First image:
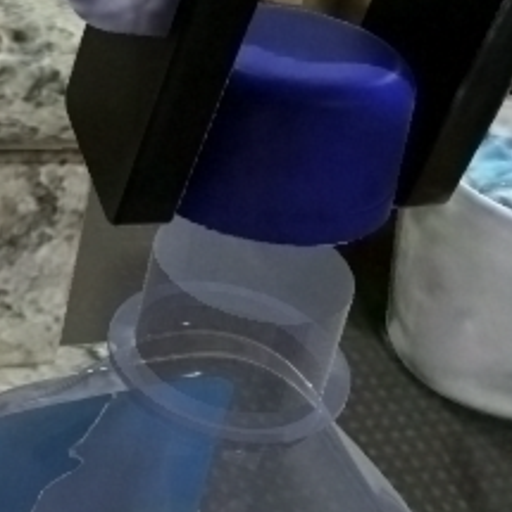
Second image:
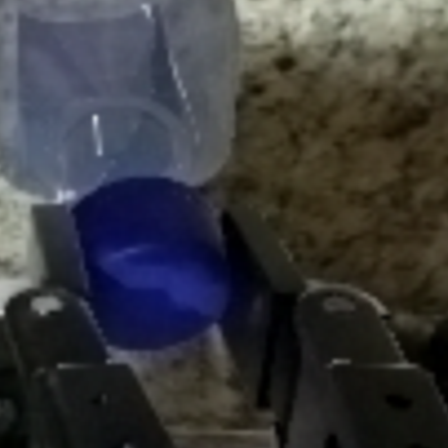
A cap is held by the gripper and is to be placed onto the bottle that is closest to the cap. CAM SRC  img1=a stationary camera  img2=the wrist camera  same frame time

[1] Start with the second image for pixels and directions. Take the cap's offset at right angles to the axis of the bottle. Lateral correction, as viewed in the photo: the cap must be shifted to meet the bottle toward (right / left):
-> Left
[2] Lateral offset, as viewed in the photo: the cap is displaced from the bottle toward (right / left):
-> Right
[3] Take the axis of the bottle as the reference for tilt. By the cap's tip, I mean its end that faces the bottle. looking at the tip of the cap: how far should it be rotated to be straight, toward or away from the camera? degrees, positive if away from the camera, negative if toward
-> +3.9°
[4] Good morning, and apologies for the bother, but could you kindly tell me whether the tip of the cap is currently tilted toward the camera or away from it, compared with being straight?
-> Toward
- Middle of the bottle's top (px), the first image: [255, 261]
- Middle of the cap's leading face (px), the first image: [263, 184]
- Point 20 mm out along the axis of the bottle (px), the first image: [293, 122]
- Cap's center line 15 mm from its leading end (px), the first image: [286, 69]
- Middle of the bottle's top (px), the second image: [123, 201]
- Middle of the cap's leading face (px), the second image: [138, 236]
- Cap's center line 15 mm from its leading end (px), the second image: [148, 292]
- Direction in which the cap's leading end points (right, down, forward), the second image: [-0.04, -0.69, 0.72]
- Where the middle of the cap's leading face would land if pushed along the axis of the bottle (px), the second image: [133, 199]
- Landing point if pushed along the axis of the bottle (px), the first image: [242, 264]
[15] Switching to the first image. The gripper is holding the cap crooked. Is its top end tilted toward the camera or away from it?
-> away
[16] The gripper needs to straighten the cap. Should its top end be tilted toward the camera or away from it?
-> toward
